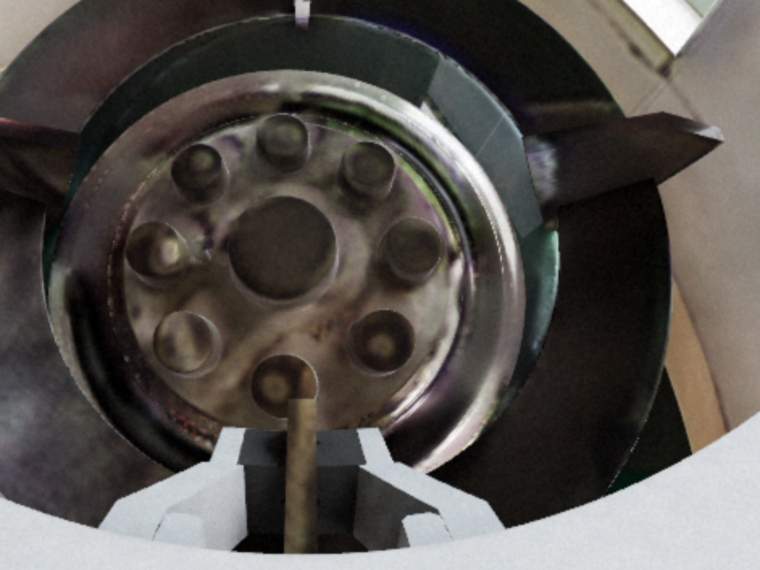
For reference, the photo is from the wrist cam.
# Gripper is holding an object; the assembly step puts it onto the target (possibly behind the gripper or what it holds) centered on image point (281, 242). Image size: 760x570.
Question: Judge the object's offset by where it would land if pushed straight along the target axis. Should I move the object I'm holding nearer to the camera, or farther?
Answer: I should move it nearer.
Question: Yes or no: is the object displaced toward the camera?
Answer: No
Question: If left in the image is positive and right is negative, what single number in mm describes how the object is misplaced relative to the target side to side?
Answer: -7 mm
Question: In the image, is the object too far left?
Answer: No
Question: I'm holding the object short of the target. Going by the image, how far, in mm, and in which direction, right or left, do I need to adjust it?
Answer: 7 mm, left
